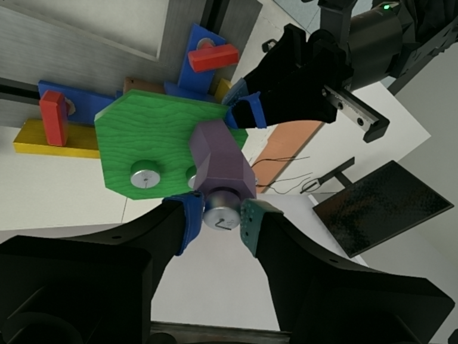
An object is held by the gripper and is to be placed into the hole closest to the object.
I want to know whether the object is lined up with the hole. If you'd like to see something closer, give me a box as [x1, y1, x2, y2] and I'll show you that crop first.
[170, 170, 270, 270]
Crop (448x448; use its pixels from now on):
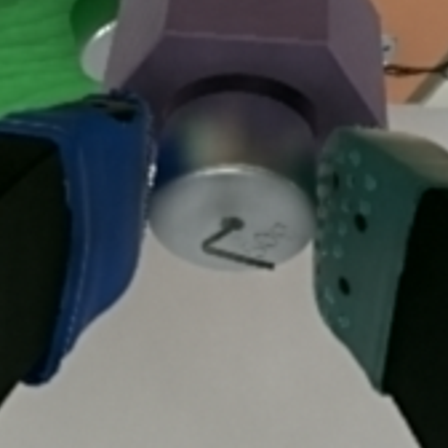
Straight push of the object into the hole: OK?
No. Tilt the object's back end 8 deg further from the camera, pivoting on its leading end. Then slide it straight in.
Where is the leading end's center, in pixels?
[237, 146]
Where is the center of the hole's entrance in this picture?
[242, 123]
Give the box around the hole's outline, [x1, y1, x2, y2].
[163, 73, 320, 166]
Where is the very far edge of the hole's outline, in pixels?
[238, 166]
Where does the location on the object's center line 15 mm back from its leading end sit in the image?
[232, 225]
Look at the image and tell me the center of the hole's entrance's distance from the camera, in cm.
13.2 cm
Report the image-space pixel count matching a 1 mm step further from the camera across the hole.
3.7
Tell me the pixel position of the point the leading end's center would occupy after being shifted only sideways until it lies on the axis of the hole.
[240, 147]
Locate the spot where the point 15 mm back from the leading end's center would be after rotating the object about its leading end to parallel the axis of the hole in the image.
[230, 233]
